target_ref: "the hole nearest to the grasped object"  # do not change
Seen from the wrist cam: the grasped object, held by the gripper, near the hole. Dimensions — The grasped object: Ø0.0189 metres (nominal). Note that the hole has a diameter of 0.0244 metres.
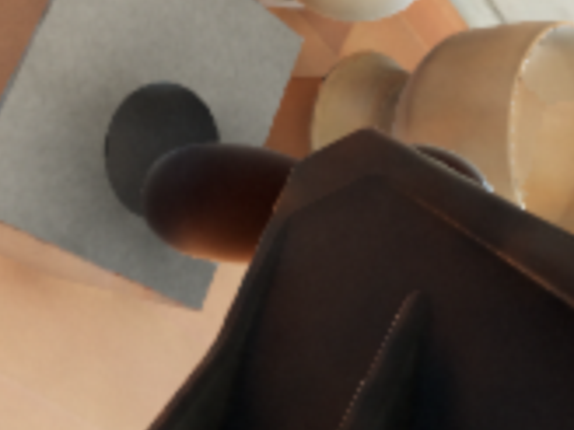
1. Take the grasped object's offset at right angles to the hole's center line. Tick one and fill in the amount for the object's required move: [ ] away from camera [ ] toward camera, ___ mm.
Toward camera, 2.4 mm

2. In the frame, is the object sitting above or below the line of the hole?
Below

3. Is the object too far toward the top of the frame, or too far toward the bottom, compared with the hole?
Too far toward the bottom

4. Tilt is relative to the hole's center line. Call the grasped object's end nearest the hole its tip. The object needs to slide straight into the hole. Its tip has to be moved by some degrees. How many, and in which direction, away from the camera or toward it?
13 degrees, toward the camera.
